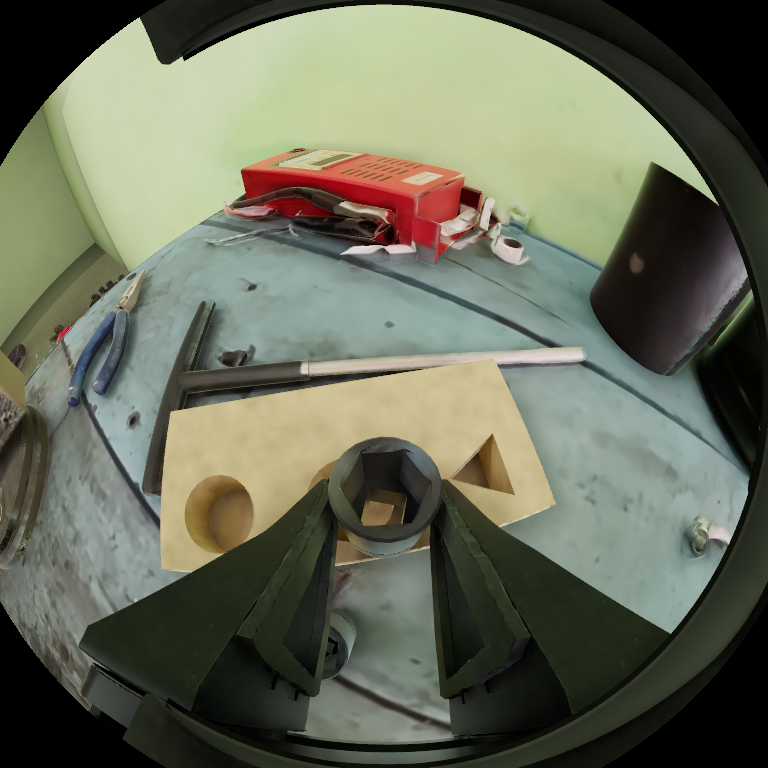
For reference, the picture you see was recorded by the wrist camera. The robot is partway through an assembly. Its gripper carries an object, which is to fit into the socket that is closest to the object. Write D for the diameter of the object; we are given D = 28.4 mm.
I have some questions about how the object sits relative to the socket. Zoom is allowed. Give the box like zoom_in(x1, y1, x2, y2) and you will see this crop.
zoom_in(250, 390, 530, 670)
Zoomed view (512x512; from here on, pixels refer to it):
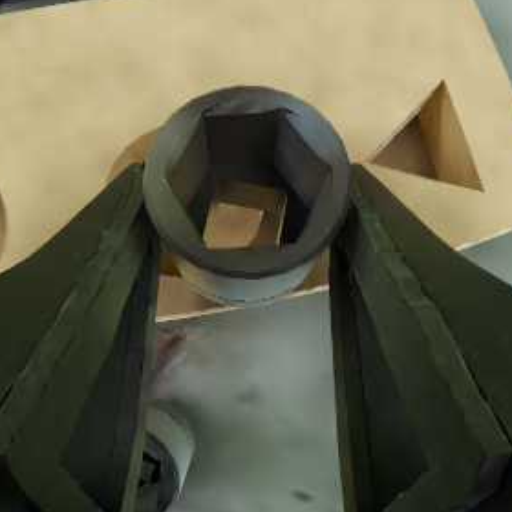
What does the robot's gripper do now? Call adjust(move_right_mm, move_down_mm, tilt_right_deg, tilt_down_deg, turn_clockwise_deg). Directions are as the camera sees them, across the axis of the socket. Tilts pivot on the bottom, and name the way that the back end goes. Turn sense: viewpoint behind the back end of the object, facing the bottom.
adjust(-12.8, -8.9, 0, 5, 0)
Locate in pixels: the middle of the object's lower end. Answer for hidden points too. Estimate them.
(244, 238)
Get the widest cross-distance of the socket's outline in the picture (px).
161
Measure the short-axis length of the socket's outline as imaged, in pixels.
153
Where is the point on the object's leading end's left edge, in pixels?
(171, 236)
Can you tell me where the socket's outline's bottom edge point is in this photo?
(180, 277)
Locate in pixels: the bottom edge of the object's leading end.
(244, 308)
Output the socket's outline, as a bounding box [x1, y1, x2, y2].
[103, 123, 264, 277]
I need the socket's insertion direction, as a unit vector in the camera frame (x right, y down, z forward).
[-0.01, 0.56, 0.83]
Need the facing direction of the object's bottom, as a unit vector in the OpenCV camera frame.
[-0.01, 0.63, 0.78]
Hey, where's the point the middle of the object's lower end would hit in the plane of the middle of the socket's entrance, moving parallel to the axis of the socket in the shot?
(244, 241)
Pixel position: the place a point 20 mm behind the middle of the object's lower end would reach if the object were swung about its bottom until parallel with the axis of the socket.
(245, 221)
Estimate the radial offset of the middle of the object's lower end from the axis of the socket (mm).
15.6
